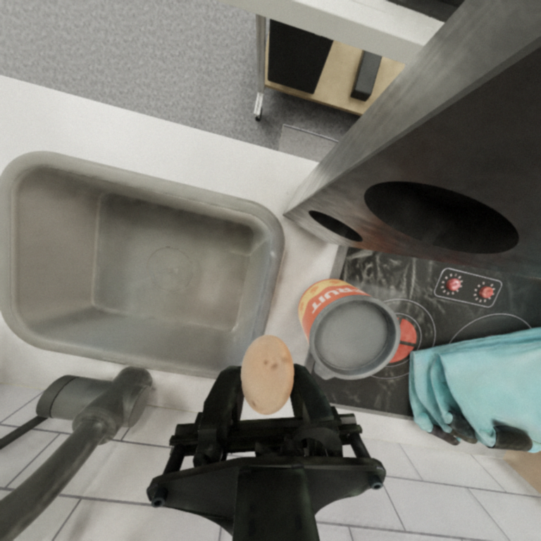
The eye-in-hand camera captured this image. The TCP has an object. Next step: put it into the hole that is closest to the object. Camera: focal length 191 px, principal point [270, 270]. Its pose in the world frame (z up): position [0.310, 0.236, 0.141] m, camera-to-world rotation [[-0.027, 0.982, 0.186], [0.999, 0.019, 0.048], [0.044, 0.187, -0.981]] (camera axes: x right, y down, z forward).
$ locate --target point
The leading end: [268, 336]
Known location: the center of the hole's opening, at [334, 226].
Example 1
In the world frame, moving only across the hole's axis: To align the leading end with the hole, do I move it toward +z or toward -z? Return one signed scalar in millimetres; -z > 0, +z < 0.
-11
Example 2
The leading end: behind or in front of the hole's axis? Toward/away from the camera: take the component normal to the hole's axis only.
Behind
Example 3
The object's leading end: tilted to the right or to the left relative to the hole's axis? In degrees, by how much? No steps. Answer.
Left, 27°
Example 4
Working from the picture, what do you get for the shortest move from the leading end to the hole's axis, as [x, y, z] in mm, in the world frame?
[-2.3, -4.2, 11.5]
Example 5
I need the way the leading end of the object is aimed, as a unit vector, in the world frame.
[-1.00, 0.01, -0.04]
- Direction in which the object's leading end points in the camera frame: [0.04, -0.99, -0.15]
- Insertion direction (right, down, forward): [0.50, -0.85, -0.14]
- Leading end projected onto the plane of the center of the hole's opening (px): [334, 231]
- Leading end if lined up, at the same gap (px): [262, 343]
